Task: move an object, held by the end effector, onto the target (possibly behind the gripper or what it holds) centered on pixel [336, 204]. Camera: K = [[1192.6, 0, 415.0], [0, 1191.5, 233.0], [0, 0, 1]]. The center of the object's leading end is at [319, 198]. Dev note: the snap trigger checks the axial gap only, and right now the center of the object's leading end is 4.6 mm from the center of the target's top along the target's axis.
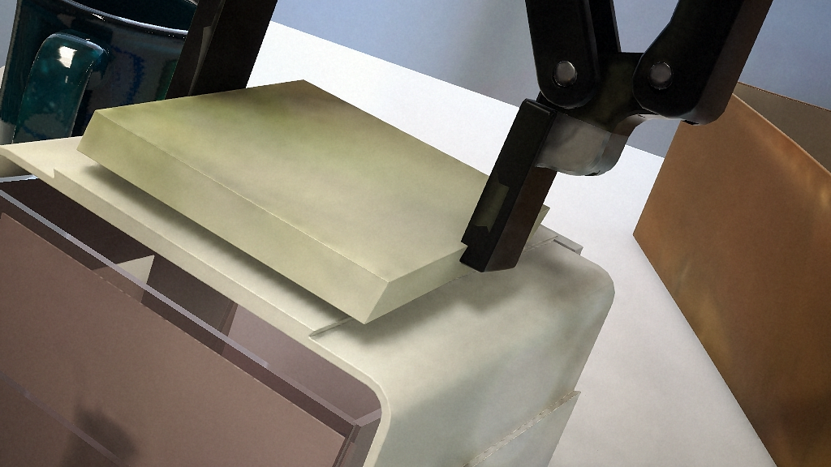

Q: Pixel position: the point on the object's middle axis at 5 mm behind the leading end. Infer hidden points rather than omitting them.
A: [325, 179]

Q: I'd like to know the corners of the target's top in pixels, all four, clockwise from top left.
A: [50, 165], [349, 122], [560, 234], [315, 332]

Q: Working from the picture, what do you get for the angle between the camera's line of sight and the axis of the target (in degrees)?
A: 69°

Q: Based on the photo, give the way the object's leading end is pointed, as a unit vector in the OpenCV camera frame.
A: [-0.31, 0.87, 0.37]

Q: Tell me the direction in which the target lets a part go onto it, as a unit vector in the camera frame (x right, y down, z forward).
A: [-0.32, 0.88, 0.36]

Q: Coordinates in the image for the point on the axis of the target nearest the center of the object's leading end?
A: [342, 187]

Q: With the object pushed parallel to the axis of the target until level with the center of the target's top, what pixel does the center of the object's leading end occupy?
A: [313, 216]

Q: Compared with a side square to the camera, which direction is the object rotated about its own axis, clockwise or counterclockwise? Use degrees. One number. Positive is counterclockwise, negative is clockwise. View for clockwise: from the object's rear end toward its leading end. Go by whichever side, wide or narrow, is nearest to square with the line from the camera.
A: -28

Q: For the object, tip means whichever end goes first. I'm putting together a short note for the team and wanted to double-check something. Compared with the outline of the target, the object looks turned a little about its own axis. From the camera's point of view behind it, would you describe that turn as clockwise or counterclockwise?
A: Counterclockwise

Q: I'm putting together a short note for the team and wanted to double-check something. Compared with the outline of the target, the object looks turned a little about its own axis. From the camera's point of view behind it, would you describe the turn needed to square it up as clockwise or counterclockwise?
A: Clockwise

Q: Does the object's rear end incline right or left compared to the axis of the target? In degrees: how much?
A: left, 1°

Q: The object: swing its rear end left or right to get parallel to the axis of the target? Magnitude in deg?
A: right, 1°

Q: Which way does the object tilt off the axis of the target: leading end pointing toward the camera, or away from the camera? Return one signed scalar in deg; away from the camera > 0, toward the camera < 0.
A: 1

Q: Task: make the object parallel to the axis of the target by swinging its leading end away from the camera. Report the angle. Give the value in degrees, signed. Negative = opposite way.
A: -1

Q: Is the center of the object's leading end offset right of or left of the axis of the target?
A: left

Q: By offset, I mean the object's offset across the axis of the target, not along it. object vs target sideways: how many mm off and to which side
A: 4.2 mm, left

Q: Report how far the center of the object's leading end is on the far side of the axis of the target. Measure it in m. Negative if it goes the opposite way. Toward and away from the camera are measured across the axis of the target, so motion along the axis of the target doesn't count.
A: -0.0124

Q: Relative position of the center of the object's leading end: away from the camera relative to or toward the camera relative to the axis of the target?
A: toward

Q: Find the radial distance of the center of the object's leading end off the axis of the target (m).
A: 0.0131 m
